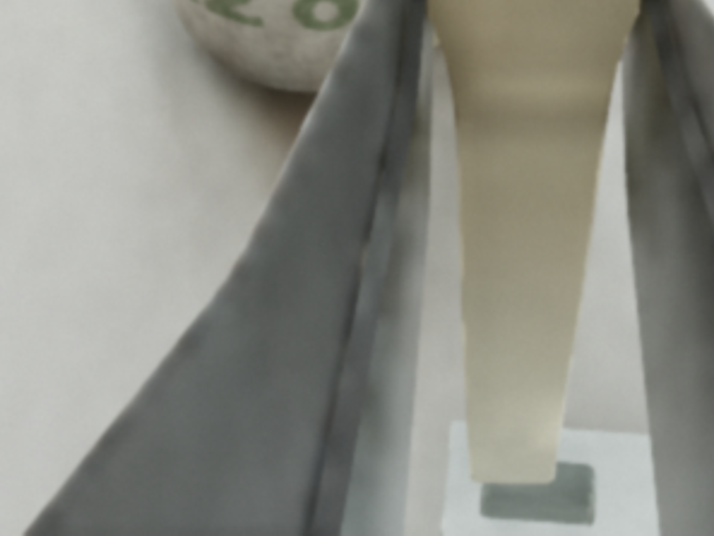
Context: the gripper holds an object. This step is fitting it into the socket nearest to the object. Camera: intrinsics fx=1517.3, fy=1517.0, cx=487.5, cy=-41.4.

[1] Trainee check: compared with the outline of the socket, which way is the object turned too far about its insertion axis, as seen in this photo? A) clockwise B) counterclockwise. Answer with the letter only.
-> B
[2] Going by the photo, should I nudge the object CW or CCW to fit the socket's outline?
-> Nudge it 4° CW.
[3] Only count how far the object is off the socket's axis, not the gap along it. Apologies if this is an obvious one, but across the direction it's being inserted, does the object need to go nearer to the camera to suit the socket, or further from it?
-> further
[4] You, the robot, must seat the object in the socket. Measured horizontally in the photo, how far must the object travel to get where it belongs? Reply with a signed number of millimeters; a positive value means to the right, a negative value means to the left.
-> +3 mm
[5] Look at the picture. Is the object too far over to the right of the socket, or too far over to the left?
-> left
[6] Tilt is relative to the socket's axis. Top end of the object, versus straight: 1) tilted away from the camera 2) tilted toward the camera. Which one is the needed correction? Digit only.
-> 1
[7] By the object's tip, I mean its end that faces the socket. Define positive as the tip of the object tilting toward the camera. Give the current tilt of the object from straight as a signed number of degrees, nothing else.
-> -2
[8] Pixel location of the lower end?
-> (512, 469)
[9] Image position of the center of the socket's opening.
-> (538, 490)
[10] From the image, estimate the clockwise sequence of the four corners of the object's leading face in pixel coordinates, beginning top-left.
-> (470, 456), (553, 456), (554, 483), (470, 483)
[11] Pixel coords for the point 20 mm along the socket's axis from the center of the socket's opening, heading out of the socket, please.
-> (543, 434)
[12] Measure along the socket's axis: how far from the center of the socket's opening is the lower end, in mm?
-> 20 mm
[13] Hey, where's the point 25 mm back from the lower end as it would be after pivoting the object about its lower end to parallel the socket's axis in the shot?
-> (515, 387)
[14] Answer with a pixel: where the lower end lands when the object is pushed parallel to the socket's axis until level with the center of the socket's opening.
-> (509, 524)
